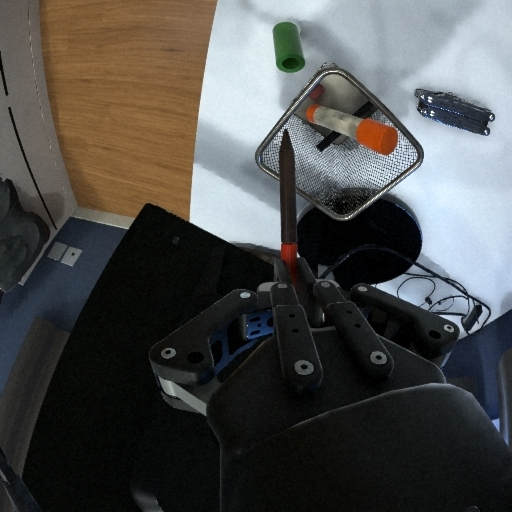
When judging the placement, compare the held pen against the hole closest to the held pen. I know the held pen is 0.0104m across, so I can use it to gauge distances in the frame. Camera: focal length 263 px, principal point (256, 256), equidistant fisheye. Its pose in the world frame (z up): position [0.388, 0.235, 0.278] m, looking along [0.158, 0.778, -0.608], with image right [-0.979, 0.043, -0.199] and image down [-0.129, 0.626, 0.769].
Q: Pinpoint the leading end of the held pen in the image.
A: (285, 129)
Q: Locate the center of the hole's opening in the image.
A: (290, 63)
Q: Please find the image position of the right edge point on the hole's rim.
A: (299, 63)
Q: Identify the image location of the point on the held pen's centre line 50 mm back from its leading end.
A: (288, 204)
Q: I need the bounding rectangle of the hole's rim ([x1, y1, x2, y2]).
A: [282, 57, 299, 69]
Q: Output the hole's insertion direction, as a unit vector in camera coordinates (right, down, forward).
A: [-0.03, -1.00, 0.07]
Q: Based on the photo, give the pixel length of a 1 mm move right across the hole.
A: 1.3
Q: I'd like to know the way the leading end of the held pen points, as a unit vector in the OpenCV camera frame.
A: [-0.03, -0.99, -0.14]
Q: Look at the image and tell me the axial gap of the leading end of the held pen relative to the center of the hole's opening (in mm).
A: 62 mm
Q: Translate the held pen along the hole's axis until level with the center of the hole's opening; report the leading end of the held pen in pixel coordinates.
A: (279, 64)
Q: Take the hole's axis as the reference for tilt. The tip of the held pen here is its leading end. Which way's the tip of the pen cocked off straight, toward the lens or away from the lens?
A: Toward
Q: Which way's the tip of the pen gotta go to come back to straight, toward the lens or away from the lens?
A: Away
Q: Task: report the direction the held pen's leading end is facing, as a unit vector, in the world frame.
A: [0.13, -0.73, -0.67]
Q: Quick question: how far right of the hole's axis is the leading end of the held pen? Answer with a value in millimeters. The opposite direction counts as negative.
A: -9
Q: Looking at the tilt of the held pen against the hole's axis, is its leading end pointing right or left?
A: right
